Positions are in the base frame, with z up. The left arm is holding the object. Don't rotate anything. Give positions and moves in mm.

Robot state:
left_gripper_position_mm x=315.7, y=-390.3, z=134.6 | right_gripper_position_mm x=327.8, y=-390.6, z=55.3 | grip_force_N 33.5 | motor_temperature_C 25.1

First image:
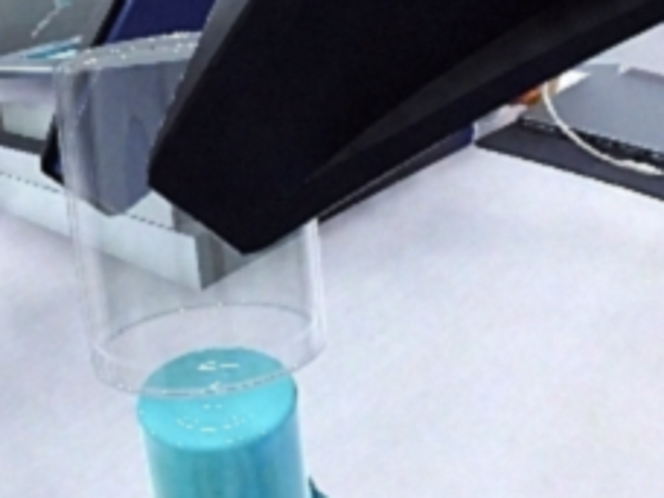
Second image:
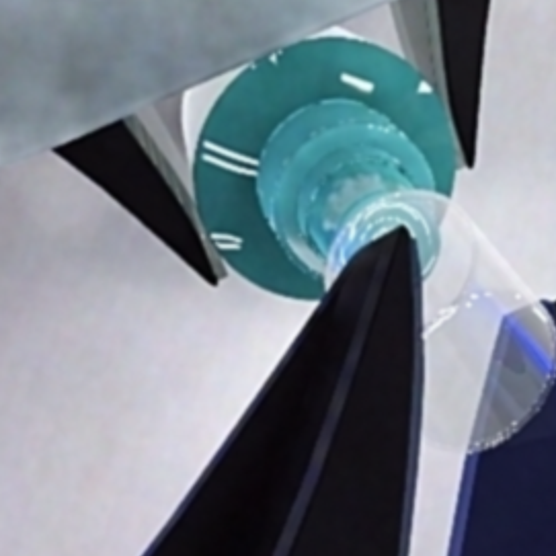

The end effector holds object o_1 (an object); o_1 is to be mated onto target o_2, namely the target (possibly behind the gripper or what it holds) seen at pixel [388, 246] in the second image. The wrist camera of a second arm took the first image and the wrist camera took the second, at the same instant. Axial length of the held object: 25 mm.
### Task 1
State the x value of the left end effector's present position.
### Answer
315.7 mm
